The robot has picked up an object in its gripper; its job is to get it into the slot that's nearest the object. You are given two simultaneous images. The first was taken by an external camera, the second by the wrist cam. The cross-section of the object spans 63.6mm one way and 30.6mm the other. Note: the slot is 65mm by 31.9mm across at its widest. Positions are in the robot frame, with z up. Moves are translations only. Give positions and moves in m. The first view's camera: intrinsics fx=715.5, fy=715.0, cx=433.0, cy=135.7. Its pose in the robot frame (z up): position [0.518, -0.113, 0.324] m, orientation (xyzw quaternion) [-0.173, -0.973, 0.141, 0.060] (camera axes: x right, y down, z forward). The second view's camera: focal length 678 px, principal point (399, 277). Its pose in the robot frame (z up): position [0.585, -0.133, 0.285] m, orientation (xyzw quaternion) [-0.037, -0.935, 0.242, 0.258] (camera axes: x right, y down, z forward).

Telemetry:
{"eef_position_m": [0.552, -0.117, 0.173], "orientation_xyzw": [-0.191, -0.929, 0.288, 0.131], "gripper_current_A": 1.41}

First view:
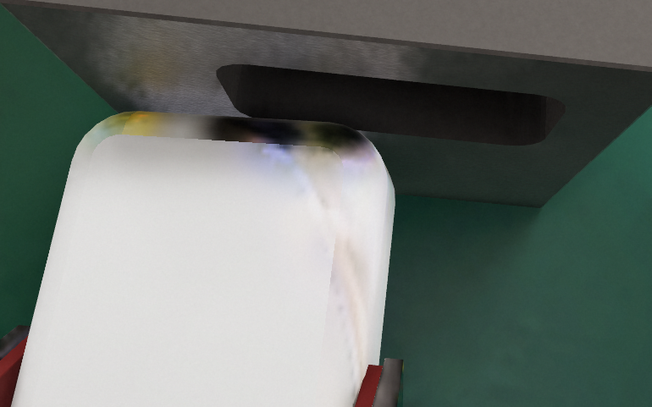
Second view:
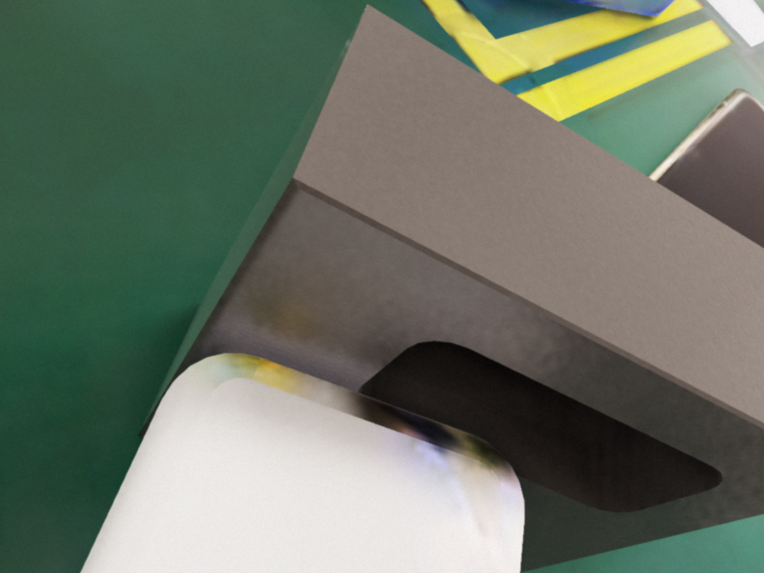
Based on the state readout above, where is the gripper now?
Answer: [0.552, -0.117, 0.173]
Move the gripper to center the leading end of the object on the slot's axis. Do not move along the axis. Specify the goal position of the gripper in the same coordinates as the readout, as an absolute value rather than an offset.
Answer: [0.525, -0.104, 0.189]
